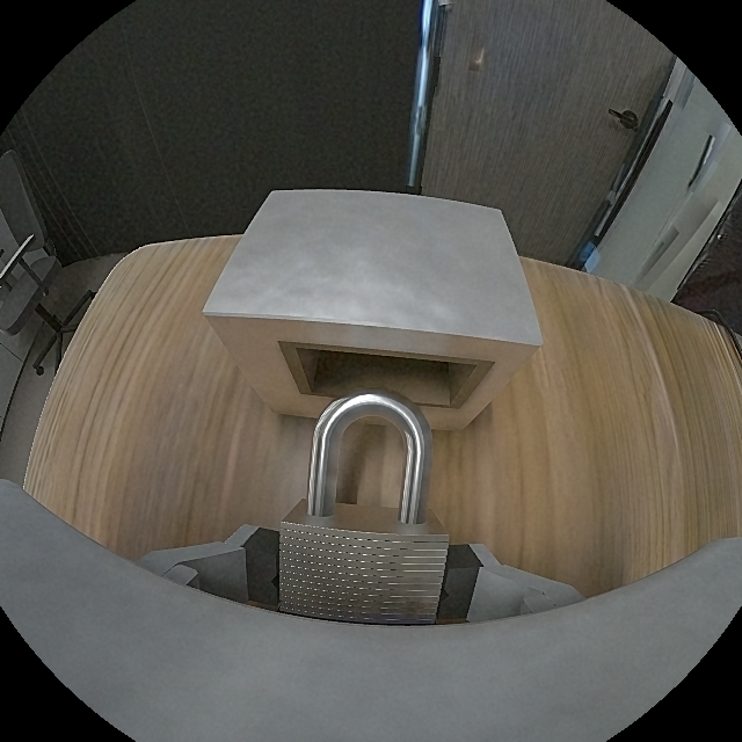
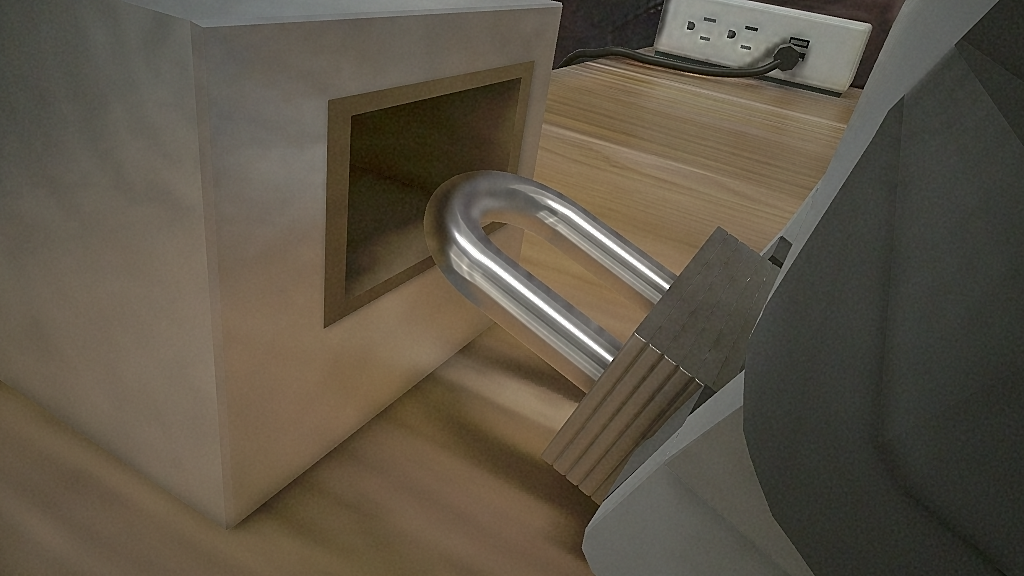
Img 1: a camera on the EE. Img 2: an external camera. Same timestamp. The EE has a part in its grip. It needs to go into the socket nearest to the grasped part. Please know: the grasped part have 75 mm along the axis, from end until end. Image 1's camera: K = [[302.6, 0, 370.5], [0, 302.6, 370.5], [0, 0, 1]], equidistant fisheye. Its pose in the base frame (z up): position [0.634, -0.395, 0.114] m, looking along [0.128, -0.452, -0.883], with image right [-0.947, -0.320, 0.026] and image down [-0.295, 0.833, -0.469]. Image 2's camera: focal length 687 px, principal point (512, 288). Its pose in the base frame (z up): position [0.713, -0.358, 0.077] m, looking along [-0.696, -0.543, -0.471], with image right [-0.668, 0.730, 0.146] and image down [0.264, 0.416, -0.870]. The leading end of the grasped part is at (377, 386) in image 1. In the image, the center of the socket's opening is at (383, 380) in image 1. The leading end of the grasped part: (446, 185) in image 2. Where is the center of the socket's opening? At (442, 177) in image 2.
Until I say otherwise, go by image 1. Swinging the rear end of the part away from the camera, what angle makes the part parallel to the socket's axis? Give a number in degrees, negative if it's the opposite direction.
-19
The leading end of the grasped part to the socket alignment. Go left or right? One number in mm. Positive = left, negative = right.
-1.6
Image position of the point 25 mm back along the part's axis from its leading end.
(369, 477)
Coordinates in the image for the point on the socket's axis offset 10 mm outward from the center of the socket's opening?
(380, 415)
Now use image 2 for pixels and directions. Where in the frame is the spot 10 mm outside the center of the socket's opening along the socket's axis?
(497, 196)
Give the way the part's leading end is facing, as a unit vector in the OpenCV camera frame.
[-0.78, -0.60, 0.19]
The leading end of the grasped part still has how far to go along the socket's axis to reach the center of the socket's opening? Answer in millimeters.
1.8 mm
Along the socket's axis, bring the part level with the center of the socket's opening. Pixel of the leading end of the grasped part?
(436, 182)
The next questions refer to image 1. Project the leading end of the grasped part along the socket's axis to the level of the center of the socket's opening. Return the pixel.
(377, 380)
